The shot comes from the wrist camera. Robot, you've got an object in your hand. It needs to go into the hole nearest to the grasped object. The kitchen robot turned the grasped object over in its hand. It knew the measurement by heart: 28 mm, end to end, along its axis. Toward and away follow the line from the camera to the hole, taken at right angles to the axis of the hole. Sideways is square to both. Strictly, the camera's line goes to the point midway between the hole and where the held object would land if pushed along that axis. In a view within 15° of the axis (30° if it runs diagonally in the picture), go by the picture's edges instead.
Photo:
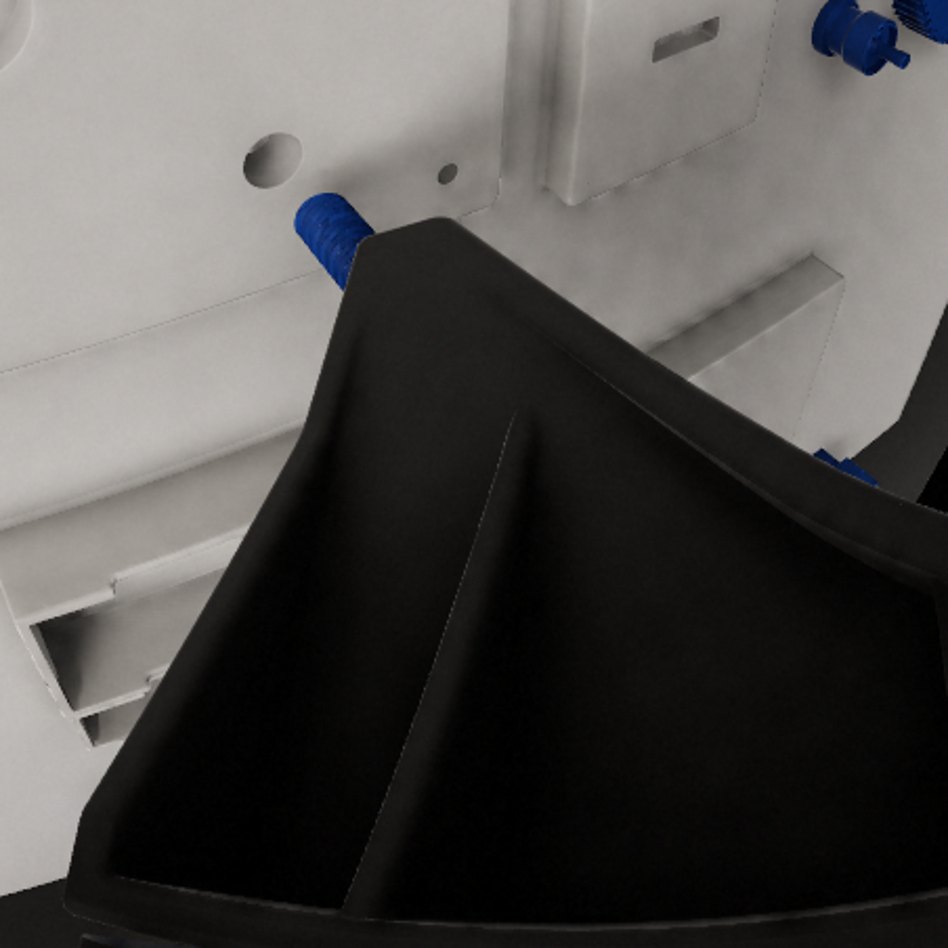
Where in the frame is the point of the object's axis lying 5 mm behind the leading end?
(336, 234)
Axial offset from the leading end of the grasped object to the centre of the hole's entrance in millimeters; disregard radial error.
8.8 mm
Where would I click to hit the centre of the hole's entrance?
(273, 161)
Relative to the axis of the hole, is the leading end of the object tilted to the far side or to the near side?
Far side
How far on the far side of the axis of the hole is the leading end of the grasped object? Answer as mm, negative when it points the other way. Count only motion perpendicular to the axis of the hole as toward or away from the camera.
5.3
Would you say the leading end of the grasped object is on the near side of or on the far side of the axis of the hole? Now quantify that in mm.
Far side, 5.3 mm
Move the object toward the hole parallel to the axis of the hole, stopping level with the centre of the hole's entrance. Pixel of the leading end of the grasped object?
(292, 182)
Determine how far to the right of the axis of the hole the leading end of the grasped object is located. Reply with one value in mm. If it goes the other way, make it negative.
0.1
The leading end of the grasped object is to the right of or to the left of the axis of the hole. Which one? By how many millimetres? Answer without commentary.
Right, 0.1 mm
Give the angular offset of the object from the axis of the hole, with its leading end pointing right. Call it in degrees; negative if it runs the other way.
0
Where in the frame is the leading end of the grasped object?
(321, 216)
